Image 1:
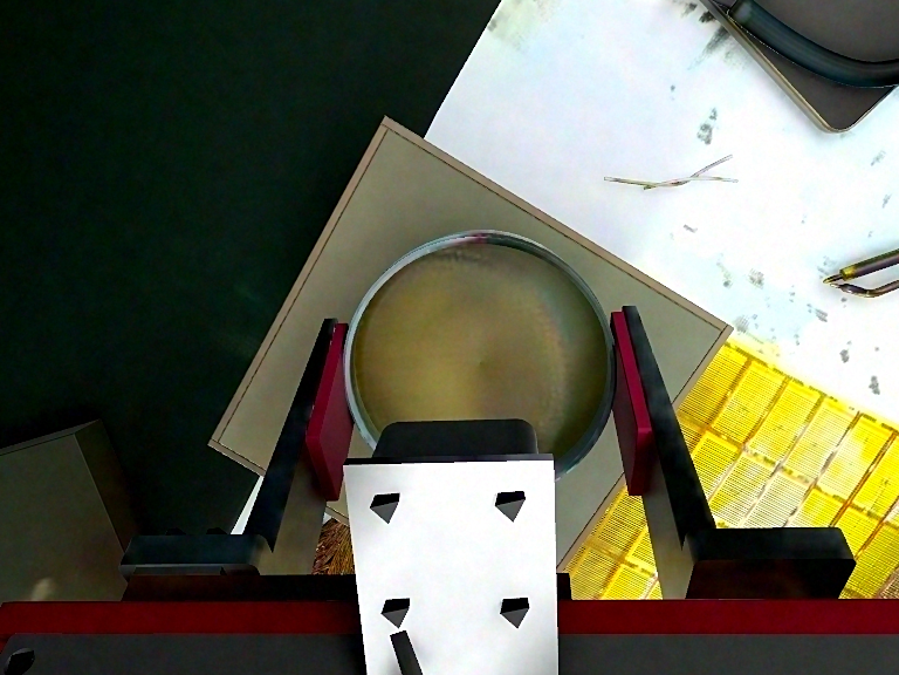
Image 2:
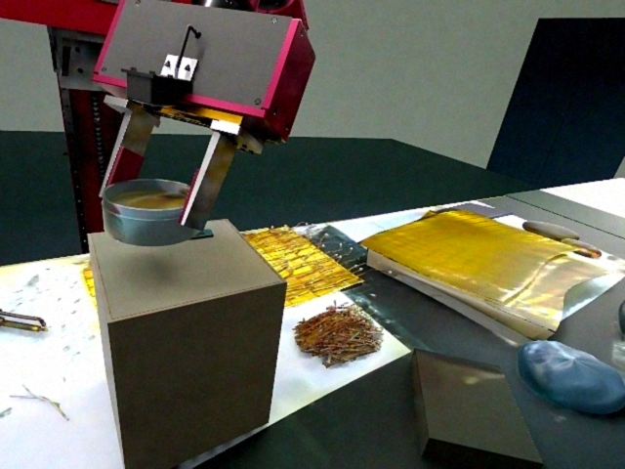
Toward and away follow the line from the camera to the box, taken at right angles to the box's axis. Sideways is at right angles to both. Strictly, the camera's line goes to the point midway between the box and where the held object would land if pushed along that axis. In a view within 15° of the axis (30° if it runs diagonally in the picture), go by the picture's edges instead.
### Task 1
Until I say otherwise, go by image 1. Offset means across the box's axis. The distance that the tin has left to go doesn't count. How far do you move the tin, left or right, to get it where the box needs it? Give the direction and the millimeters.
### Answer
8.9 mm left
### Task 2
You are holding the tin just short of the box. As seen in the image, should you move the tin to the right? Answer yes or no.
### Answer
No
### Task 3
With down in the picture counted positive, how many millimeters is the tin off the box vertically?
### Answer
-21.5 mm
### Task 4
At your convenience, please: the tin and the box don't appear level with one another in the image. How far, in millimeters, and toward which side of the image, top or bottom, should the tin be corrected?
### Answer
Toward the bottom, 21.5 mm
